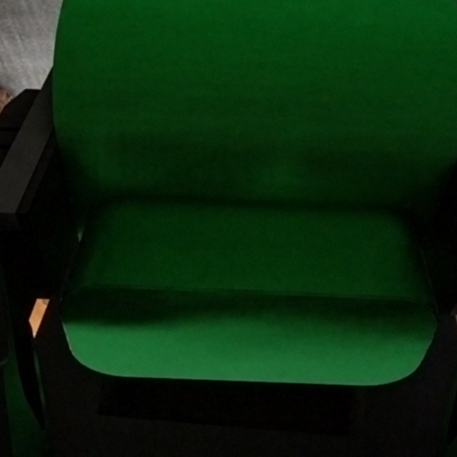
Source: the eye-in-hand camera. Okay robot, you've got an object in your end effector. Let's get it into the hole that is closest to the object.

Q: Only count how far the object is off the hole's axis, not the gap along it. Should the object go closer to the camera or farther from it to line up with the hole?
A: Farther
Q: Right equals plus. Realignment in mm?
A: -0.8 mm
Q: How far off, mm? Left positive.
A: -0.8 mm
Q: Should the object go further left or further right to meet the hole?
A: left
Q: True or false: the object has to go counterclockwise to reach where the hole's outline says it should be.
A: False.
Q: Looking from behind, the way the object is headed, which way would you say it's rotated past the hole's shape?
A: Counterclockwise.
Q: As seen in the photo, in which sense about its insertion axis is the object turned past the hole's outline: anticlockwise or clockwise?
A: anticlockwise
